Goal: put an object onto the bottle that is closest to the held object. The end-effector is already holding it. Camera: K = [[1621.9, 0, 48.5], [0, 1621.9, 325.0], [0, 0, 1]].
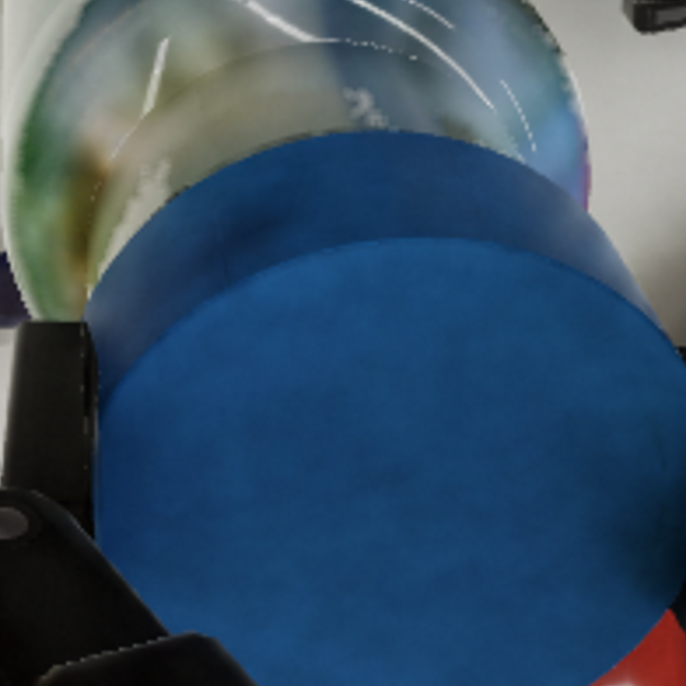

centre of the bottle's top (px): (335, 346)
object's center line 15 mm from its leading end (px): (376, 478)
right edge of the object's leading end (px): (640, 314)
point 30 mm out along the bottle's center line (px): (389, 529)
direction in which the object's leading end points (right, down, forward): [0.01, -0.50, 0.86]
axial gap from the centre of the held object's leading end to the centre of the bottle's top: 7.0 mm
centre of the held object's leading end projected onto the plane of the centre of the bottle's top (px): (340, 356)

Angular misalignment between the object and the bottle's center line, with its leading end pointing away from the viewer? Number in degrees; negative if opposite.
+3

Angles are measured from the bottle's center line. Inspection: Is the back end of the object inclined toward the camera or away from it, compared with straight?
The back end is inclined 3° toward the camera.
